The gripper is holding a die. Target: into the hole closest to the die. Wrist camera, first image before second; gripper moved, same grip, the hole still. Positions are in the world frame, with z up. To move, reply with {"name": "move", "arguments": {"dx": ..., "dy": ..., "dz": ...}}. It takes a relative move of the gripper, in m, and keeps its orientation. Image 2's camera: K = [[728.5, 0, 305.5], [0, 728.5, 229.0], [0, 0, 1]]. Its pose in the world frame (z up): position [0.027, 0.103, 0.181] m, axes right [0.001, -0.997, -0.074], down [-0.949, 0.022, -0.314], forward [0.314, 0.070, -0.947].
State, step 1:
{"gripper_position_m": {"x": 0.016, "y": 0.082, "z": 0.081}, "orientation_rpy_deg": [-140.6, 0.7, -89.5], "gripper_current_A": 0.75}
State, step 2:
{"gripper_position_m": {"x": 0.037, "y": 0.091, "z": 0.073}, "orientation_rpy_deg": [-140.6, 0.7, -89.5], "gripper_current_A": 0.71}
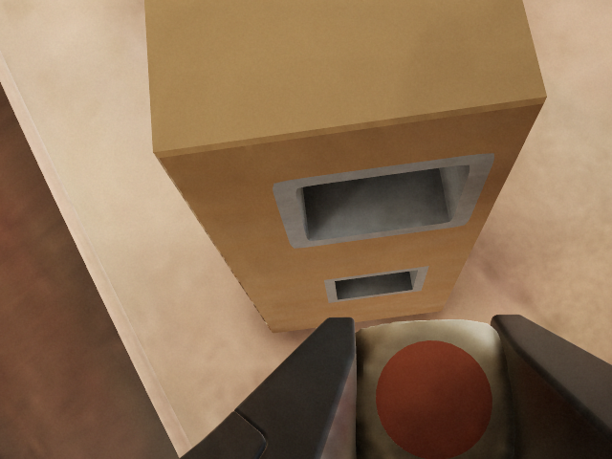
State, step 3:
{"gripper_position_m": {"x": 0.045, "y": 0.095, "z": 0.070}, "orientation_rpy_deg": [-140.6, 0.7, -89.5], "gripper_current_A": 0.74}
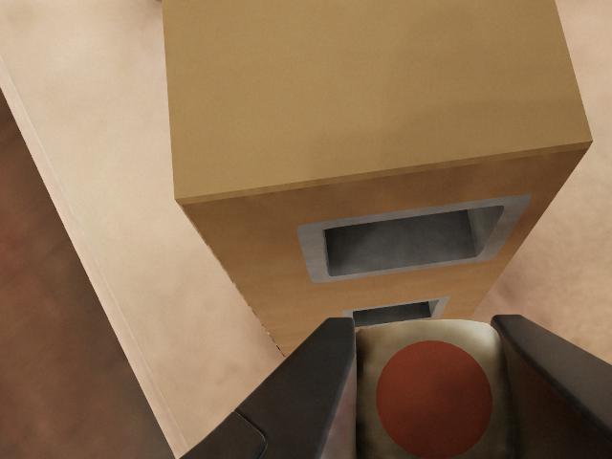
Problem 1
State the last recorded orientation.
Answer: [-140.6, 0.7, -89.5]
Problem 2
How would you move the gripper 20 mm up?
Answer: {"name": "move", "arguments": {"dx": 0.000, "dy": 0.000, "dz": 0.020}}
